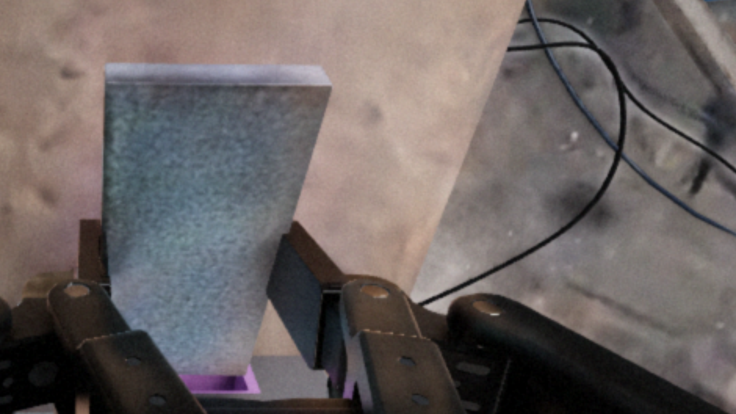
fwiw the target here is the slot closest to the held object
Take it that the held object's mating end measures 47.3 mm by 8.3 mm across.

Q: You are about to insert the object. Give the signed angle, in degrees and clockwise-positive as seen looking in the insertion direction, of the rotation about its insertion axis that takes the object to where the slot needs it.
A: -2°

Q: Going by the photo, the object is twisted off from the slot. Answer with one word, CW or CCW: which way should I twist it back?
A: CCW

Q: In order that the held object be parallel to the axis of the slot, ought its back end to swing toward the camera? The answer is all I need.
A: no

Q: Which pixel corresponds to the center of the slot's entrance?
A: [169, 377]

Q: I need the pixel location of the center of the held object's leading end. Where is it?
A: [170, 364]

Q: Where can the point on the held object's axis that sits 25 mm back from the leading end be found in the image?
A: [178, 317]

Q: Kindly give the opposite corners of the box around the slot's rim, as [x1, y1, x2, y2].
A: [91, 365, 249, 391]

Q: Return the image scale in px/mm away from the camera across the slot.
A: 2.3

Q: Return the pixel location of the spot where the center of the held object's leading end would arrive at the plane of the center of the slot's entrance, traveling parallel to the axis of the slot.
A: [168, 378]
